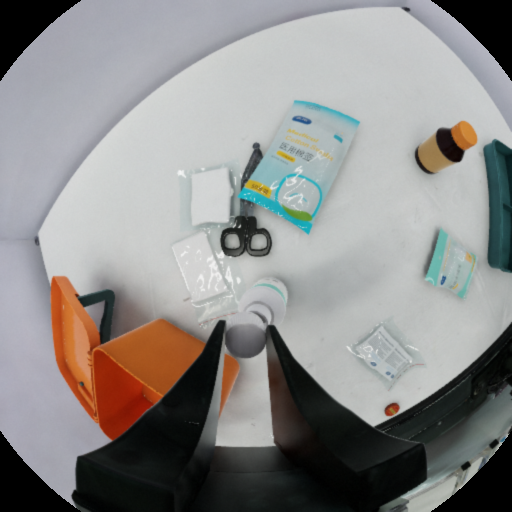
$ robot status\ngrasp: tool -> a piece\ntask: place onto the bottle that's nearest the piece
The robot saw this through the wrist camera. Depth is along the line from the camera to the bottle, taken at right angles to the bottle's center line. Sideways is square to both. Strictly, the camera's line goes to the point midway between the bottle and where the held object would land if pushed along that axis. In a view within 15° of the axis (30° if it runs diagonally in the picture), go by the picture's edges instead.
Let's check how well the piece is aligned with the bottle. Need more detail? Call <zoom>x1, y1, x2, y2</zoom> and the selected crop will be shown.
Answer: <zoom>210, 270, 310, 370</zoom>
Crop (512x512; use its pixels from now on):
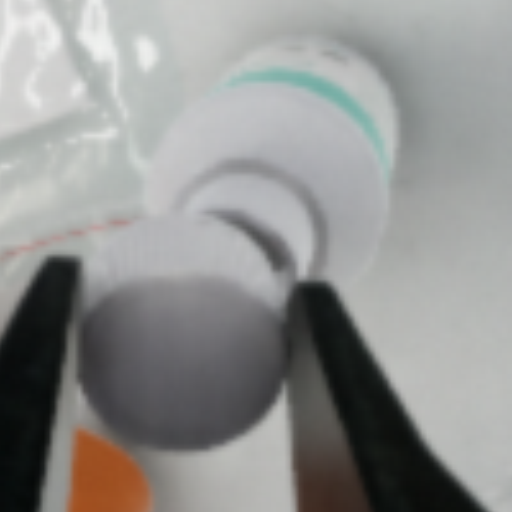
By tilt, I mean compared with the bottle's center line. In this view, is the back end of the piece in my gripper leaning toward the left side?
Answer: No
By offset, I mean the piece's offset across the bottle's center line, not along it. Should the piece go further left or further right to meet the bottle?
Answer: right
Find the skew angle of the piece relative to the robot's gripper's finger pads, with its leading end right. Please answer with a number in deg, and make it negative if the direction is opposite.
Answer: 0.2
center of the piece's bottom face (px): [179, 303]
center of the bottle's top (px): [226, 277]
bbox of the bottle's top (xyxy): [154, 207, 299, 343]
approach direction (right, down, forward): [0.18, -0.07, 0.98]
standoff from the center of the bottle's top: 14.9 mm
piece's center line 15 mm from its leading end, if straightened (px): [152, 346]
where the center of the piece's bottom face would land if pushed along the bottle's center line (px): [201, 266]
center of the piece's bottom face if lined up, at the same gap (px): [205, 315]
